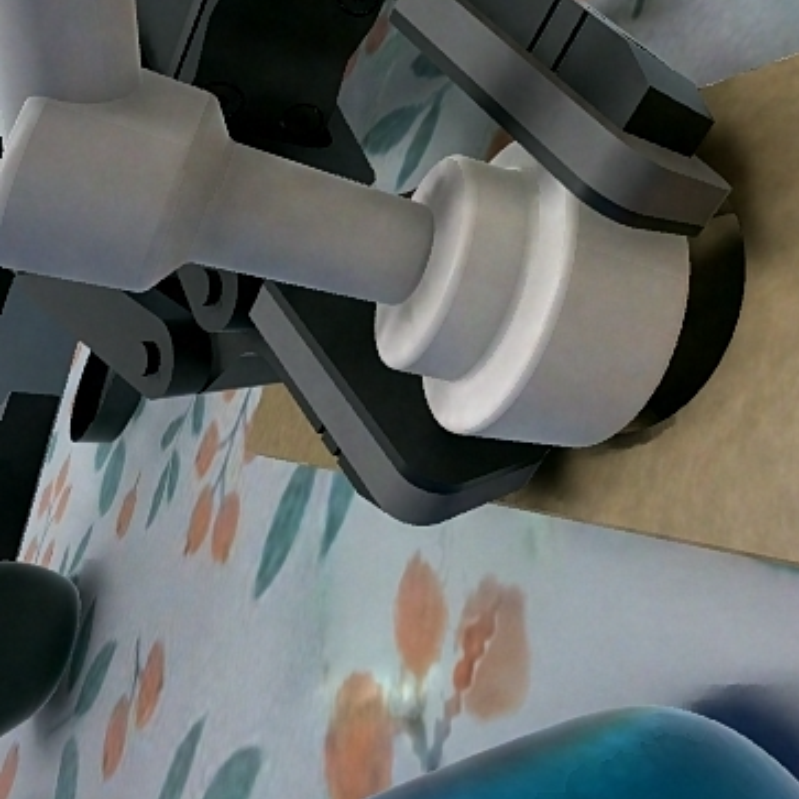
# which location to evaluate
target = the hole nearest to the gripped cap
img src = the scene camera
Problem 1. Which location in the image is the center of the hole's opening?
(631,292)
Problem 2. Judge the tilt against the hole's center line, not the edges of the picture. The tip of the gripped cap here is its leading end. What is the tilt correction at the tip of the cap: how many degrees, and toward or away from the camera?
9° away from the camera
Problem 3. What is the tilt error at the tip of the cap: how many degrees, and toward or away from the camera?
9° toward the camera
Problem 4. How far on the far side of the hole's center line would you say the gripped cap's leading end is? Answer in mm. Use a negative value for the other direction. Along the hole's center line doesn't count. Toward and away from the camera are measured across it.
1
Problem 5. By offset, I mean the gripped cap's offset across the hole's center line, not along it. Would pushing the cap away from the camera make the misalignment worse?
Yes
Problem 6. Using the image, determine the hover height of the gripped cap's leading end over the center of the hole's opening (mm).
3
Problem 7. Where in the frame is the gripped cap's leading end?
(601,307)
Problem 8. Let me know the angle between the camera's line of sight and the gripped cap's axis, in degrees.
58
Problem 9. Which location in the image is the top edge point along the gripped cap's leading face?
(641,178)
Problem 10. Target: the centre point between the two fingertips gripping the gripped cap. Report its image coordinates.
(546,320)
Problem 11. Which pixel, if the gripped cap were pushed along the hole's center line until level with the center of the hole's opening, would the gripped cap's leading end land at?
(617,312)
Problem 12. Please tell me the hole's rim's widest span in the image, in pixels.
275
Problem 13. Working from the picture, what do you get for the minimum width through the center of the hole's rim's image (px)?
191
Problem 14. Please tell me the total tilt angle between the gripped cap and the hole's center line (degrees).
10
